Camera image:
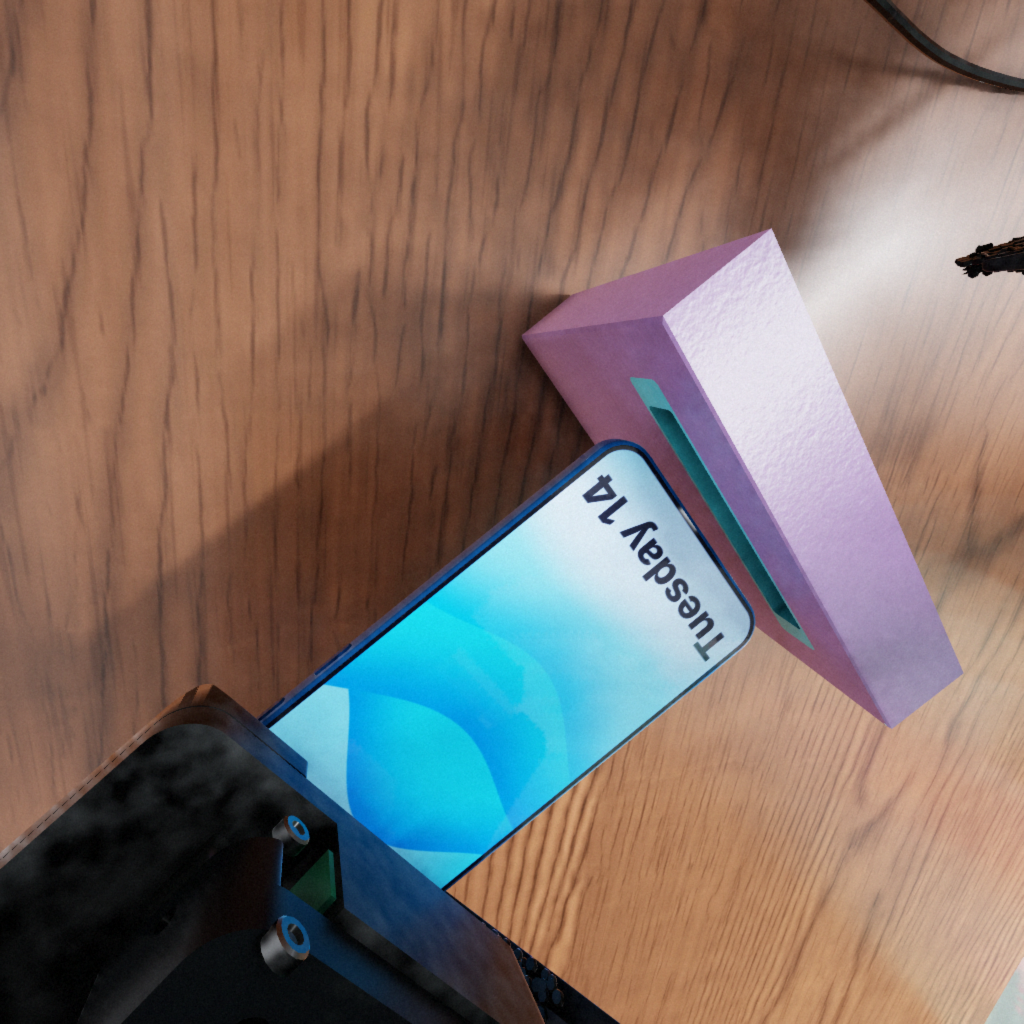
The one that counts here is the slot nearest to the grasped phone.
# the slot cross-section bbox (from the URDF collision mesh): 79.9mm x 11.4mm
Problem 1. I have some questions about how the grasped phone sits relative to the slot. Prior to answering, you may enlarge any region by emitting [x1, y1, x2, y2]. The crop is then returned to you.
[320, 270, 920, 870]
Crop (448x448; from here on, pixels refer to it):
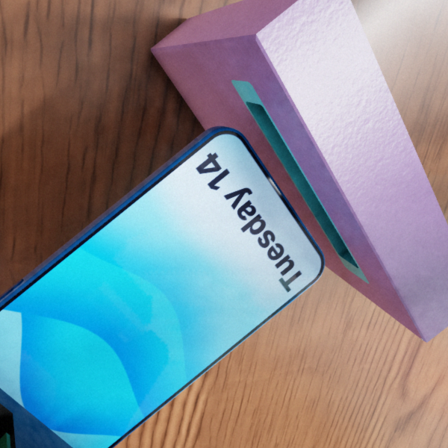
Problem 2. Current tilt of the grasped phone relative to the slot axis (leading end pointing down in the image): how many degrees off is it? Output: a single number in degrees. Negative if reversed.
-1
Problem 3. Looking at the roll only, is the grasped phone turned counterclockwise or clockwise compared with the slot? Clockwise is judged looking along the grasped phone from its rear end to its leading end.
Counterclockwise
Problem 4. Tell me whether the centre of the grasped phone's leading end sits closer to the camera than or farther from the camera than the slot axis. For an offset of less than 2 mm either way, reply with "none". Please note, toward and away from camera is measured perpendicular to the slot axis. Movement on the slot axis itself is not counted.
Farther
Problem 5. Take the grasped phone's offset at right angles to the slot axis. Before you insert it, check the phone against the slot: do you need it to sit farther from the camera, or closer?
Closer
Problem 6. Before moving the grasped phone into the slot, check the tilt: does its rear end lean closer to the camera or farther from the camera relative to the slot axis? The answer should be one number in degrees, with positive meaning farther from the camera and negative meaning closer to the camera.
-2
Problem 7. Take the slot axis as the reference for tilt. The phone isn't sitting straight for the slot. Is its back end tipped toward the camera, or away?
Toward
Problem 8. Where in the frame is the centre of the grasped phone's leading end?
[282, 195]
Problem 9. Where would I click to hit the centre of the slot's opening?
[306, 191]
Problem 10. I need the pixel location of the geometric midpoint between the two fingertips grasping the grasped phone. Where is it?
[3, 416]
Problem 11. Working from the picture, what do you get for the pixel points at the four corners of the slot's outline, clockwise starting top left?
[244, 101], [261, 104], [359, 269], [339, 255]
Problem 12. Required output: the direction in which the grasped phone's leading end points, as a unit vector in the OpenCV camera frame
[0.78, -0.63, 0.01]
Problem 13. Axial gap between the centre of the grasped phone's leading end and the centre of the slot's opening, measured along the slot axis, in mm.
6.4 mm
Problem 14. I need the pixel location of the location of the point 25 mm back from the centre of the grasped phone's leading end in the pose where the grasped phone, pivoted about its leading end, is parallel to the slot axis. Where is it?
[230, 237]
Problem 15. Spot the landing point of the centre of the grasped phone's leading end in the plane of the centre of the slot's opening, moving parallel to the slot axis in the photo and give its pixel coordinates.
[296, 184]
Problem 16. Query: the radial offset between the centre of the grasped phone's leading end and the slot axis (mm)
5.7
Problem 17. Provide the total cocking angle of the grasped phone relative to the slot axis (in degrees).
2
